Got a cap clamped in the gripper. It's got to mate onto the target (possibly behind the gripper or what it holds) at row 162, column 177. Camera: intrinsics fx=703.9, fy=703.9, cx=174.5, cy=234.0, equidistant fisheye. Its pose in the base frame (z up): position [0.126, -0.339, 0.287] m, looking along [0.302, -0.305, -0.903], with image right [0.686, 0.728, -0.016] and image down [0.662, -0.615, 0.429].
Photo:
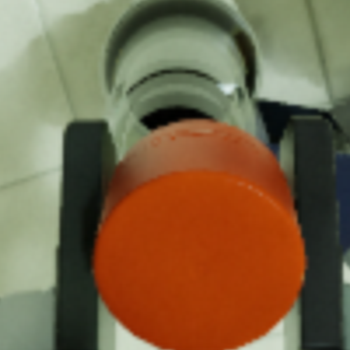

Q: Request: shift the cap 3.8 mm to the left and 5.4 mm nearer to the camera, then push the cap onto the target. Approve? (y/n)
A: Yes. It's already straight, so go ahead.
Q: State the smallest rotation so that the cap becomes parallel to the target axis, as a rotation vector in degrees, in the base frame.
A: [-2, -1, 0]
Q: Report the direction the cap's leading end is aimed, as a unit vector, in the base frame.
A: [-0.01, 0.03, -1.00]
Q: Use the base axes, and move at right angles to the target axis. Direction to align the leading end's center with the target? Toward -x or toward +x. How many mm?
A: -x, 6.5 mm
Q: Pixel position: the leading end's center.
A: (198, 206)
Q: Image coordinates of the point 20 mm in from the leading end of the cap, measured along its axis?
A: (198, 263)
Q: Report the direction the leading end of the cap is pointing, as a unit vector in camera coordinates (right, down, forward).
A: [0.03, -0.46, 0.89]
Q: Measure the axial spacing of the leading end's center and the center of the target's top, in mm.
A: 7.5 mm
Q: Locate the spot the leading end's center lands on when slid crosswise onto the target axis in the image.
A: (176, 177)
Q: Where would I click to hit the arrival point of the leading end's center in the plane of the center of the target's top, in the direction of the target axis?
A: (198, 190)
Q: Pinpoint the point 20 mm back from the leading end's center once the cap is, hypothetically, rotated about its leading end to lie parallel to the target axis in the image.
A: (200, 259)
